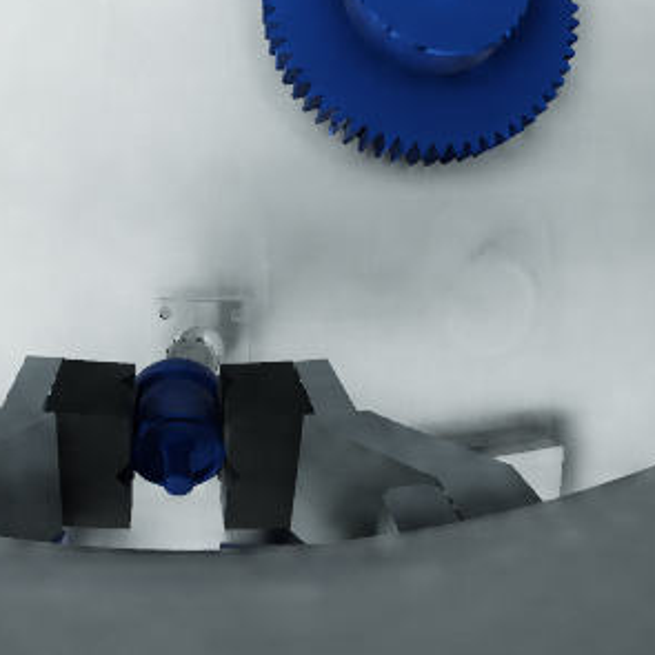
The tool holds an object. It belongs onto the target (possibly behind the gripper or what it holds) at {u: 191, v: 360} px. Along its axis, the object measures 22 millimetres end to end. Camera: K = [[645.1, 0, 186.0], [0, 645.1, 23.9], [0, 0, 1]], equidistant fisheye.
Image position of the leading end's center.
(176, 396)
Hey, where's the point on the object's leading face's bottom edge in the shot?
(176, 433)
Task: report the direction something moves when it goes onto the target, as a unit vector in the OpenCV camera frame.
[0.10, 0.37, 0.92]
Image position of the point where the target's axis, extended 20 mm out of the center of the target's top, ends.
(176, 381)
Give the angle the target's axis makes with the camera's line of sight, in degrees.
10
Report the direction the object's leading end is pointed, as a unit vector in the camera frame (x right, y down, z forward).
[-0.02, 0.03, 1.00]
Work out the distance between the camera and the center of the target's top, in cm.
10.2 cm
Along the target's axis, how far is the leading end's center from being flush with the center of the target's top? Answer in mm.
Hard to tell when looking along the axis: roughly 1 to 12 mm. A look from the side would settle it.
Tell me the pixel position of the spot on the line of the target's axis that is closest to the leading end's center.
(188, 364)
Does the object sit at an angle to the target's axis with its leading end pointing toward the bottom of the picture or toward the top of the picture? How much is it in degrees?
20 deg up
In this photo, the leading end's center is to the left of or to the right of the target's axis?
Left
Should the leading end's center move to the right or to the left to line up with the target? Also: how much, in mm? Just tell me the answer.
1.7 mm right
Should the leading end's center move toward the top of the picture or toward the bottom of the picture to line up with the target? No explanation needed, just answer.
Up
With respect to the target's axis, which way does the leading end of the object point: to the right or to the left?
Left
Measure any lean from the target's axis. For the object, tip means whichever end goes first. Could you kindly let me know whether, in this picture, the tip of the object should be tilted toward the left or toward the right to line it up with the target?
The tip should be tilted toward the right.
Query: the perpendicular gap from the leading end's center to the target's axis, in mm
5.2
